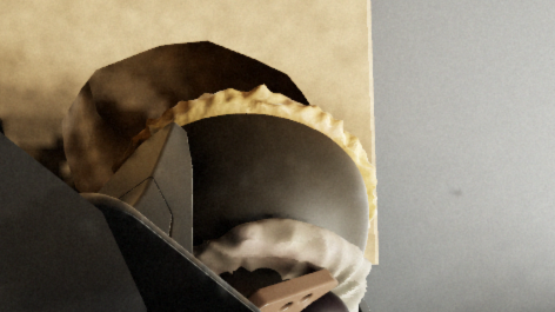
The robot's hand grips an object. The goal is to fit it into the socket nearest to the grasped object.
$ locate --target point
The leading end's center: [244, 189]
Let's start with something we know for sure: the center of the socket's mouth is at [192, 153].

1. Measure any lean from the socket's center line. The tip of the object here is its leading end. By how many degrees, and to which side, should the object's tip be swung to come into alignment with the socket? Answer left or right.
2 degrees, right
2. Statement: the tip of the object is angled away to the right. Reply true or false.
false
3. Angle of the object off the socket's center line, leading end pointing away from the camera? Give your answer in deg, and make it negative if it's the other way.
1
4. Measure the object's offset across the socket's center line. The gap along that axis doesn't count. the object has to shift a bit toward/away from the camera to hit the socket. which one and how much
toward, 6 mm
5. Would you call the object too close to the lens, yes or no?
No
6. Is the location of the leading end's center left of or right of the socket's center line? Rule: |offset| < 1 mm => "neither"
Right
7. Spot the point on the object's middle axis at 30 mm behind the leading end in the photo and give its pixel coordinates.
[247, 285]
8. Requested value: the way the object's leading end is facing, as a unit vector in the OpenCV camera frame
[0.02, -0.54, 0.84]
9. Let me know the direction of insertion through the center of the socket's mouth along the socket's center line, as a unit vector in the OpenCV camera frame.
[0.06, -0.56, 0.83]
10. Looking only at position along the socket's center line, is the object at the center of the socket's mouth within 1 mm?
No
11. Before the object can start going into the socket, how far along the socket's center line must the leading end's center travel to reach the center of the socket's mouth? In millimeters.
6 mm
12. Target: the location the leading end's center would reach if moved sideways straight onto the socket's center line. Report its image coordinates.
[190, 169]
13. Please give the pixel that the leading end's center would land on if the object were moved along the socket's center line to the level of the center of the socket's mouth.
[244, 173]
